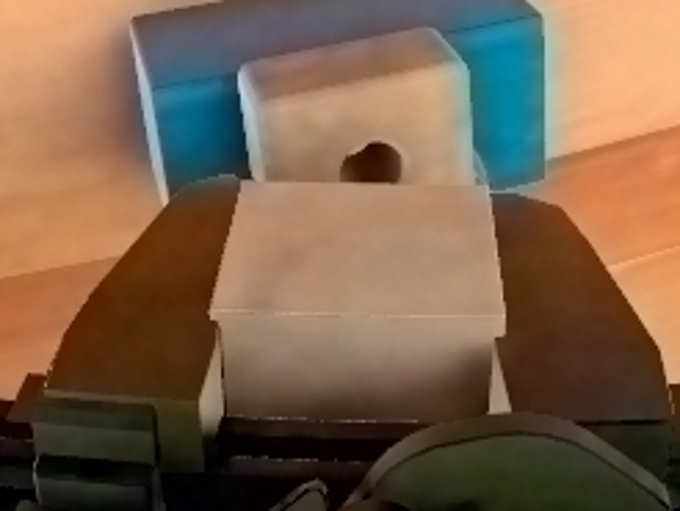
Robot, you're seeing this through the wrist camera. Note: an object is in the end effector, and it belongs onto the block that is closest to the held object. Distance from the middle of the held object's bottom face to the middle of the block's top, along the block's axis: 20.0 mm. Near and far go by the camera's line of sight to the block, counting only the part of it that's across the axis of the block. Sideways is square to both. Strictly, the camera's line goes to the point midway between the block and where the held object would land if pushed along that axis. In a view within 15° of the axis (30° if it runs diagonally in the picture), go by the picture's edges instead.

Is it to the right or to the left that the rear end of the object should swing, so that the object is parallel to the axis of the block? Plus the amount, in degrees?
15° right
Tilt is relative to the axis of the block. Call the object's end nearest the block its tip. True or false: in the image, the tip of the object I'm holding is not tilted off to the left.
True
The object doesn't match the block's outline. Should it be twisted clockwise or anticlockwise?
anticlockwise
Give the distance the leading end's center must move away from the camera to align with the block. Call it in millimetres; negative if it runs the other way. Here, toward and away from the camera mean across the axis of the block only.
-0.1
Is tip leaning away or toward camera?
away
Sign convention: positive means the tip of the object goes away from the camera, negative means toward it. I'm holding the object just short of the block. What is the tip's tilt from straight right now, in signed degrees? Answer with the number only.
10
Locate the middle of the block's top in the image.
[373, 175]
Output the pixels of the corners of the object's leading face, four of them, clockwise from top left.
[242, 179], [488, 184], [476, 376], [250, 371]
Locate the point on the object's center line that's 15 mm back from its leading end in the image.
[360, 352]
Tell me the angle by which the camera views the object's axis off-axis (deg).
32
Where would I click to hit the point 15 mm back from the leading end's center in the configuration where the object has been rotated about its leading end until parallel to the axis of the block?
[401, 353]
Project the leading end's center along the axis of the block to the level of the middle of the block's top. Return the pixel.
[323, 205]
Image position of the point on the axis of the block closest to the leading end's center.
[420, 251]
